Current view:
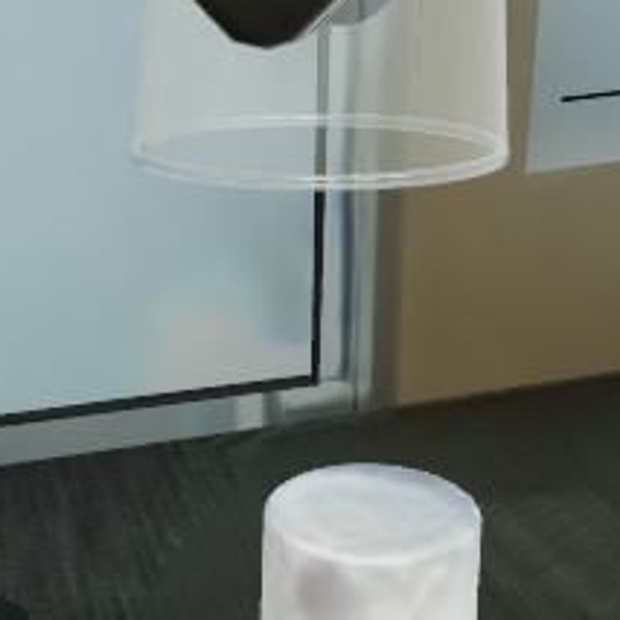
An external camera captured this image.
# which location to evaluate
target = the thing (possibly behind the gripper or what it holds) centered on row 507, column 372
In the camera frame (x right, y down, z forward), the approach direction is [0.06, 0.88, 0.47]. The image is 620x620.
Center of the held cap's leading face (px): (314, 155)
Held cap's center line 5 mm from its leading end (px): (317, 85)
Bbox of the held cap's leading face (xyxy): [128, 125, 509, 191]
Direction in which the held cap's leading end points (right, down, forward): [0.03, 0.92, 0.38]
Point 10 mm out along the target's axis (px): (378, 394)

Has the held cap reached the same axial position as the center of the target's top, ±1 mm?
No
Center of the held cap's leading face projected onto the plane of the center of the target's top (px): (305, 514)
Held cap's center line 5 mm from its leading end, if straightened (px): (316, 86)

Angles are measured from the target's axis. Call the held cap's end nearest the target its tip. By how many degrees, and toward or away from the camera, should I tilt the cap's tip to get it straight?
6 degrees, away from the camera.

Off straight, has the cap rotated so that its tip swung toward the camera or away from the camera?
Toward the camera

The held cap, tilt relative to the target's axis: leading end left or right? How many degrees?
1 deg left

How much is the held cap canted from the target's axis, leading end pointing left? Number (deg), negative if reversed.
1

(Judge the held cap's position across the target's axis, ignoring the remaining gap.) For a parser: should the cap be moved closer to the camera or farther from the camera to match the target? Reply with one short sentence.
It should be moved farther from the camera.

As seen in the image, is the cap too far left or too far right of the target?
Too far left
